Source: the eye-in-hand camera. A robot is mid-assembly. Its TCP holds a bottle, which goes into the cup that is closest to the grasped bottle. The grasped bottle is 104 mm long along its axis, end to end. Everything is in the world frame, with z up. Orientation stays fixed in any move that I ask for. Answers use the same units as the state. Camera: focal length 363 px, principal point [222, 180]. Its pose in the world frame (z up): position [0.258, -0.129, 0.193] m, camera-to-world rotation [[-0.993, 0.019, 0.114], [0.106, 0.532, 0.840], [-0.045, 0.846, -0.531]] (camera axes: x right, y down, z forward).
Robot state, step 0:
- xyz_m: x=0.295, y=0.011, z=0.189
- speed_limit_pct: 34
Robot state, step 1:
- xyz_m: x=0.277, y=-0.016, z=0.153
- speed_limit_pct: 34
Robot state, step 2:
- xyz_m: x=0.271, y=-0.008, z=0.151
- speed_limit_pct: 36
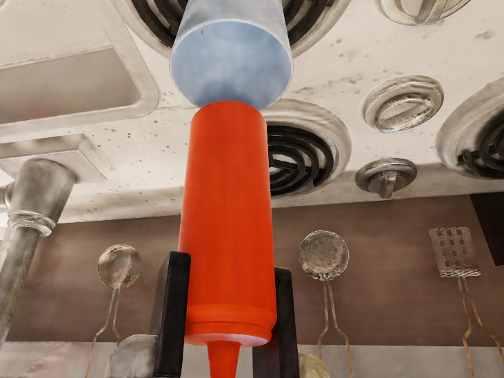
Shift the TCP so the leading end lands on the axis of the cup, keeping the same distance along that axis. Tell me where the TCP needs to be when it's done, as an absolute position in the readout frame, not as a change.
x=0.268, y=-0.033, z=0.151
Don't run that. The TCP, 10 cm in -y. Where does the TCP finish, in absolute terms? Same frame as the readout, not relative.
x=0.271, y=-0.108, z=0.151
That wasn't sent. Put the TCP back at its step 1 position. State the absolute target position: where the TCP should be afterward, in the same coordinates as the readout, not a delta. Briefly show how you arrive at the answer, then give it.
Now at x=0.271, y=-0.008, z=0.151
Move by x=0.006, y=-0.008, z=0.002
x: 0.271 + 0.006 = 0.277
y: -0.008 - 0.008 = -0.016
z: 0.151 + 0.002 = 0.153
Answer: x=0.277, y=-0.016, z=0.153
